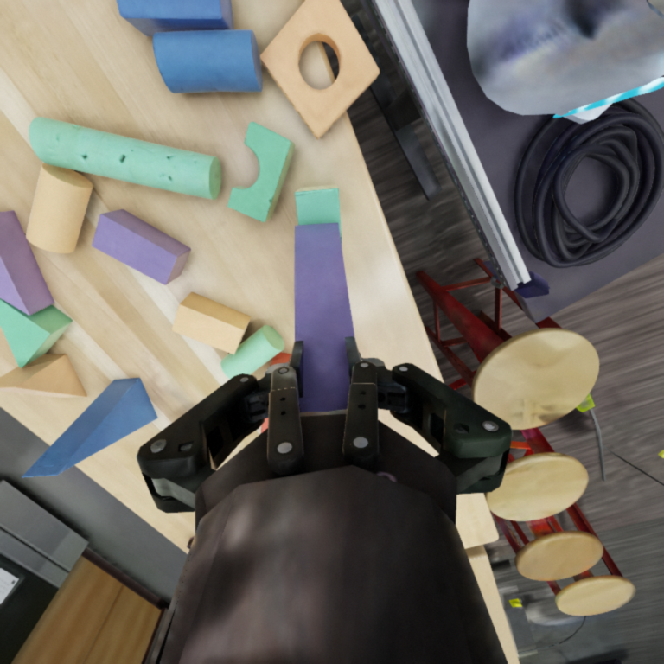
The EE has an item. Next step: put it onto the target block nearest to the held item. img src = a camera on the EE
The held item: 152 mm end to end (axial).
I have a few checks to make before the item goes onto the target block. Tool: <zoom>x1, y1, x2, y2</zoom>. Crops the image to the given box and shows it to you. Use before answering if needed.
<zoom>110, 20, 520, 430</zoom>
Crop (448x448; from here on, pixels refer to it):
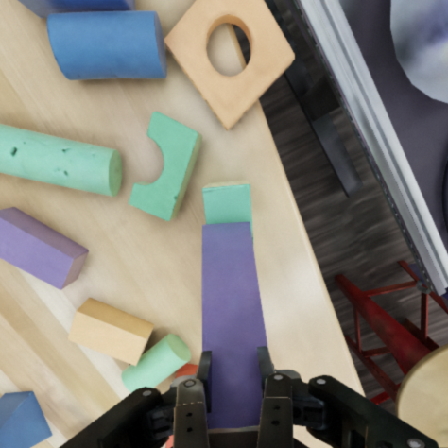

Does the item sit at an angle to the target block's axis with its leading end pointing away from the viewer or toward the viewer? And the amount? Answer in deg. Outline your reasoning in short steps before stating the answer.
Leading end at (229, 269)
50 mm back along its center line: (228, 289)
If it were straight, that would be at (228, 290)
The difference has a component of 0.0 px toward the viewer
At about 1.36 px/mm, that's 0.0 / 1.36 = 0.0 mm
Its rear end leans asin(0.0 / 50) = 0° that way
So: 0 deg

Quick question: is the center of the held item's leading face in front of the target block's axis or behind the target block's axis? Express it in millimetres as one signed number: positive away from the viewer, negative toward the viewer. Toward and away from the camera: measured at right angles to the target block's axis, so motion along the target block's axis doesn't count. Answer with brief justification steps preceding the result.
Leading end at (229, 269), target block at (234, 283)
Gap along the axis ≈ 2.1 mm
Pushed straight on, it lands at (229, 269)
Its miss has a component of 13.6 px toward the viewer
Scale that way ≈ 1.15 px/mm
Offset = 13.6 / 1.15 = 11.8 mm
So: -11.8

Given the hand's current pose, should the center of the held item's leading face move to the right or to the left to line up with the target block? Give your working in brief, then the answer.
Leading end at (229, 269), target block at (234, 283)
Gap along the axis ≈ 2.1 mm
Pushed straight on, it lands at (229, 269)
Its miss has a component of 5.0 px to the left
Scale that way ≈ 1.18 px/mm
Offset = 5.0 / 1.18 = 4.2 mm
So: Right
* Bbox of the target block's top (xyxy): [201, 183, 260, 360]
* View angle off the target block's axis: 18 deg
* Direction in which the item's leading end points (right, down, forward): [-0.02, -0.47, 0.88]
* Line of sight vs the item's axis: 16 deg
